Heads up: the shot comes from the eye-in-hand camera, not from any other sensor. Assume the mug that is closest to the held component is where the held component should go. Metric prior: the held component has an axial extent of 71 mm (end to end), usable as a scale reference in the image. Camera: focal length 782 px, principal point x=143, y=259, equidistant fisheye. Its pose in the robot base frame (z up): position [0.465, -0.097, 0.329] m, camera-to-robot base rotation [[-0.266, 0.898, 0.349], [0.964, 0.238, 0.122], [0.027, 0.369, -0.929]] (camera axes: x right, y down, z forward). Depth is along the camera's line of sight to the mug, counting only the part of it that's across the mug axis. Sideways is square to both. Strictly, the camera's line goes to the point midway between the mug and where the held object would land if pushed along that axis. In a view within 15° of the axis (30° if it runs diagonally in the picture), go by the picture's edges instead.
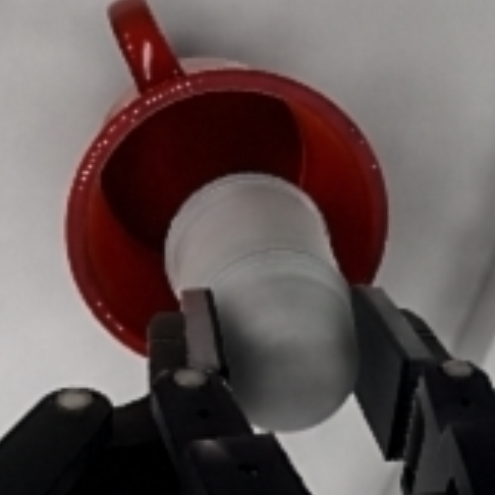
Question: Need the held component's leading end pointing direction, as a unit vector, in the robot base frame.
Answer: [0.01, 0.01, -1.00]
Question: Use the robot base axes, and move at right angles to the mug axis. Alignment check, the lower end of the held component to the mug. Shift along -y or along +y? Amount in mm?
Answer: -y, 5 mm
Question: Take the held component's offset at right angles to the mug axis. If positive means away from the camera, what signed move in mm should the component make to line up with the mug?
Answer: -5 mm
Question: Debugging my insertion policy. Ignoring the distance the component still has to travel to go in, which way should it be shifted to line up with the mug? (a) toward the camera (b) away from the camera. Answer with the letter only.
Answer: a
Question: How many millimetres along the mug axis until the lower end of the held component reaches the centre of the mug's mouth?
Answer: 2 mm
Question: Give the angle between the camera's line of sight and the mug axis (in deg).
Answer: 21°
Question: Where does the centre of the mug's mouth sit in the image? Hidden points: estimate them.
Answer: x=232, y=235
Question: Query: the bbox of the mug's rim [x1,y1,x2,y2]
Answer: [83, 89, 375, 364]
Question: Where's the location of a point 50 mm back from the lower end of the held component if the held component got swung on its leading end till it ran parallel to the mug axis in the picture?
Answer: x=281, y=335
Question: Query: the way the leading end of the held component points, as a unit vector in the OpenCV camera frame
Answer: [-0.02, -0.36, 0.93]
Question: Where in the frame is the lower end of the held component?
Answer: x=247, y=252
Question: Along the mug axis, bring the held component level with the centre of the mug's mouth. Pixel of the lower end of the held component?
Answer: x=246, y=249
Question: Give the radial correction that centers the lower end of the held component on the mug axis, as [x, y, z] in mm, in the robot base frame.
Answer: [-3.0, -4.9, 0.0]
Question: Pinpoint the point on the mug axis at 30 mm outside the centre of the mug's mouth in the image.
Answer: x=249, y=277
